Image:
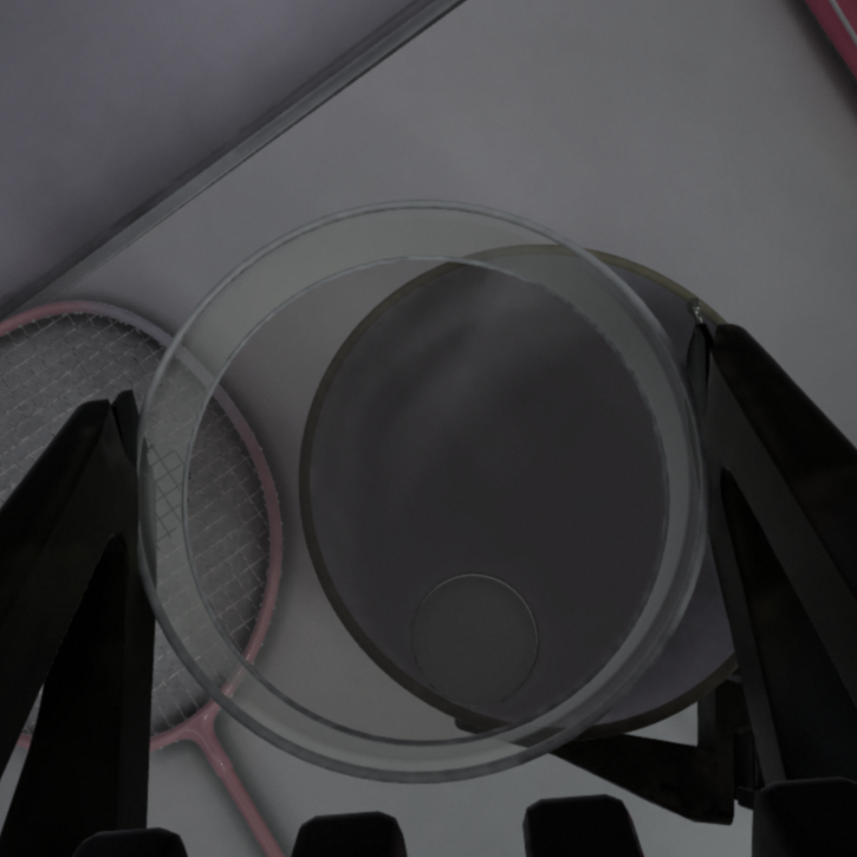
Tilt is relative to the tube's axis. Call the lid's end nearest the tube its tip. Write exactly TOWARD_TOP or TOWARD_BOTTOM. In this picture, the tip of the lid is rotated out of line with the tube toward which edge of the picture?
TOWARD_TOP

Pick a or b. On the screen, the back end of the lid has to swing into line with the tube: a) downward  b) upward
b

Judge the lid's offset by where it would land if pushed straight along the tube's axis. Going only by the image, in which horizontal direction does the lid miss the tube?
Leftward

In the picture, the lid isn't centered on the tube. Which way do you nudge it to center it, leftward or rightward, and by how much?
Rightward, 16.3 mm

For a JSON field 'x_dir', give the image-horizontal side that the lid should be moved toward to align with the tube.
right

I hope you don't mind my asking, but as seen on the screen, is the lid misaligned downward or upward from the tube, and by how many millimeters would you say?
Downward, 2.4 mm

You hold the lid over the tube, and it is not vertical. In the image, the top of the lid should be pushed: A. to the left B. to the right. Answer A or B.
B

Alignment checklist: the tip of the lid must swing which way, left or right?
left
